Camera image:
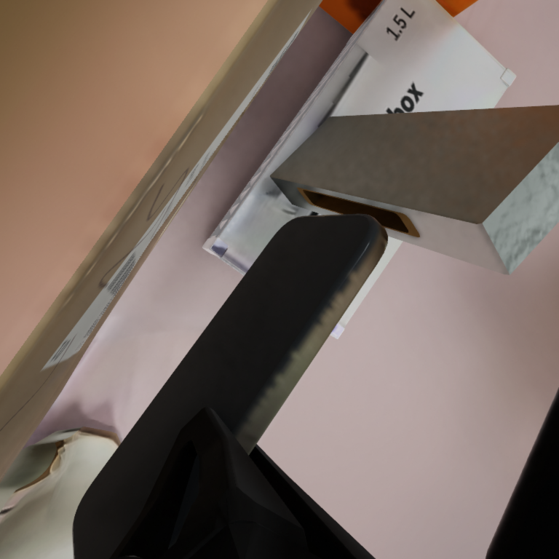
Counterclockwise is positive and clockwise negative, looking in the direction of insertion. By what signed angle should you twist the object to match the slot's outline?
-6°

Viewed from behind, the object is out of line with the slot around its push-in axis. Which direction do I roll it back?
Clockwise

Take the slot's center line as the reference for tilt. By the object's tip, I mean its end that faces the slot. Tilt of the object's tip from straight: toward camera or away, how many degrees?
Away, 6°

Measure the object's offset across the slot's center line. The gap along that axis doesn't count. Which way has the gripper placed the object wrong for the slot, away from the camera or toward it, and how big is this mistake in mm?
Toward the camera, 6.7 mm.

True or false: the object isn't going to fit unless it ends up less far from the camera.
False

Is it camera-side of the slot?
Yes.

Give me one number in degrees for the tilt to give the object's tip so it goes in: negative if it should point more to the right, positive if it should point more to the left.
-9°
